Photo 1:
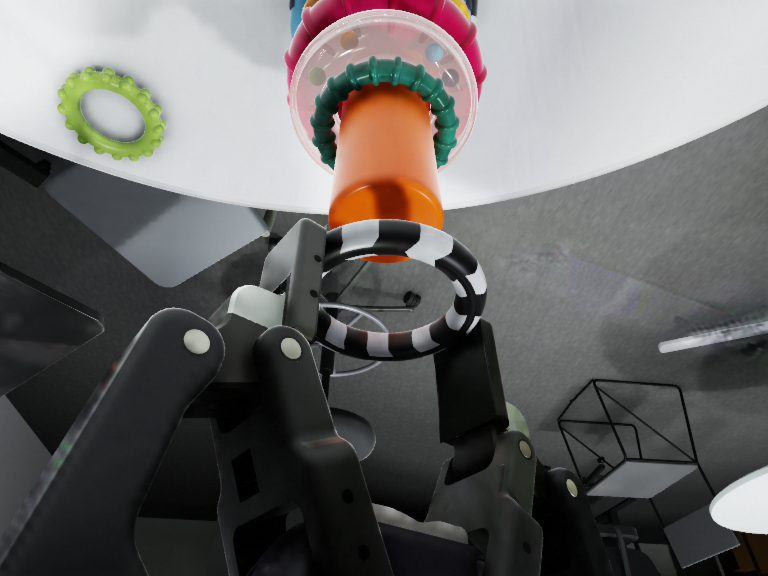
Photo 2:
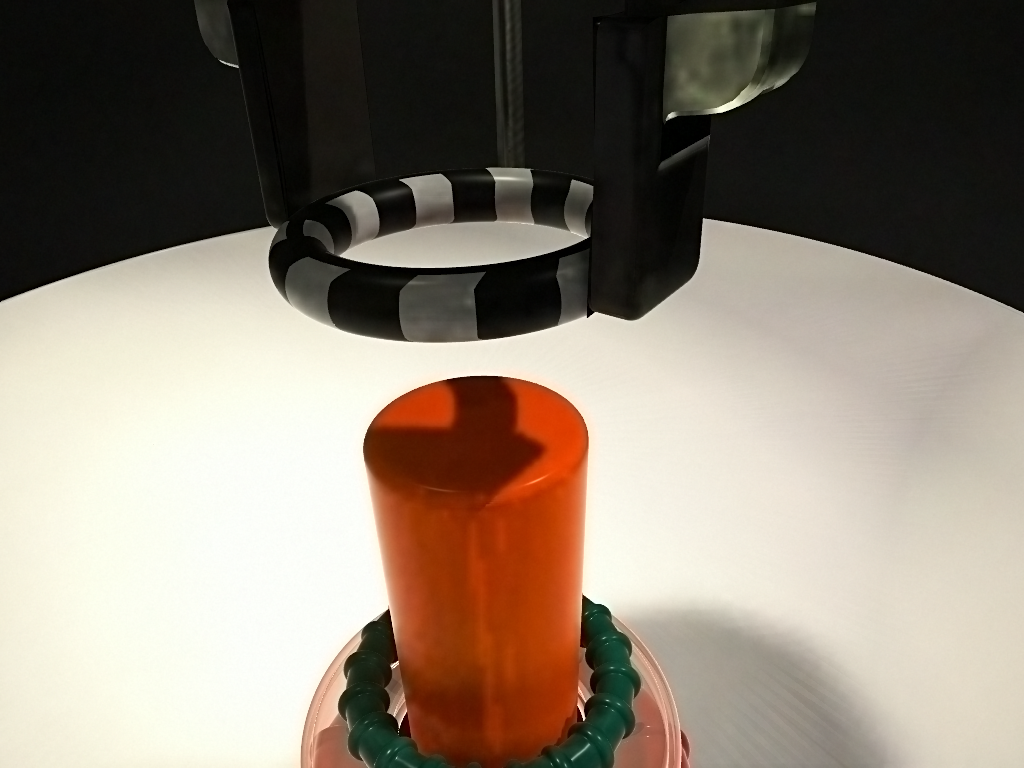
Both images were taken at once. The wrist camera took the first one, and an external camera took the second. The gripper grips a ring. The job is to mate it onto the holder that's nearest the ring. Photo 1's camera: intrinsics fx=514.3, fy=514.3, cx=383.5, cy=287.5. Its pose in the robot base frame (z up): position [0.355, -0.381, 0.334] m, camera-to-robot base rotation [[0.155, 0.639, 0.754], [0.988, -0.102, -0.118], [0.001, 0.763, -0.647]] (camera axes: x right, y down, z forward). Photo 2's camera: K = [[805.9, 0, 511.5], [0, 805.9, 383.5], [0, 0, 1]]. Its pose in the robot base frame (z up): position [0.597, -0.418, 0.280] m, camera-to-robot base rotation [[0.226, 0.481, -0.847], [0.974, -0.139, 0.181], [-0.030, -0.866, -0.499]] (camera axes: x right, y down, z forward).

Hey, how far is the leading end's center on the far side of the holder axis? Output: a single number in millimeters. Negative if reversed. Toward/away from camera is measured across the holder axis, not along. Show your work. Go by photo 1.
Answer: Photo 1: leading end at [385, 285], holder at [385, 227]
Photo 2: leading end at [464, 271], holder at [474, 423]
Let g be the gap along the axis, d the offset away from photo 1's camera, and s the offset to the right in photo 1
s ≈ -0.1 mm
In photo 1 it looks 17.6 mm out along the axis: 0.68 g + 0.73 d = 17.6
In photo 2 it looks 24.9 mm out along the axis: 0.84 g - 0.54 d = 24.9
Solving: g = 28.2 mm, d = -2.2 mm
So: -2.2
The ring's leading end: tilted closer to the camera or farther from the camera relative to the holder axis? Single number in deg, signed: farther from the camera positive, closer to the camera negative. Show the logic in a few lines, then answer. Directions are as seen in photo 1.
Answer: Leading end at [385, 285]
10 mm back along its center line: [385, 310]
If it were straight, that would be at [385, 310]
The difference has a component of 0.1 px closer to the camera
At about 2.06 px/mm, that's 0.1 / 2.06 = 0.0 mm
Its tail end leans asin(0.0 / 10) = 0° that way
So: 0
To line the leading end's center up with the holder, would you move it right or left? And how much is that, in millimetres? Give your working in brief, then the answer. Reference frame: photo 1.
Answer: Leading end at [385, 285], holder at [385, 227]
Gap along the axis ≈ 28.2 mm
Pushed straight on, it lands at [385, 223]
Its miss has a component of 0.4 px left
Scale that way ≈ 2.88 px/mm
Offset = 0.4 / 2.88 = 0.1 mm
So: Right, 0.1 mm
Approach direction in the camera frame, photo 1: [0.00, -0.76, 0.65]
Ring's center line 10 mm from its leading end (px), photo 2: [460, 211]
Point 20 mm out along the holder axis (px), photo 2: [468, 322]
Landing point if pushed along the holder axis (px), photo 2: [473, 416]
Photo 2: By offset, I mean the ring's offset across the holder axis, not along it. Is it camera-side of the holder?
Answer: No.
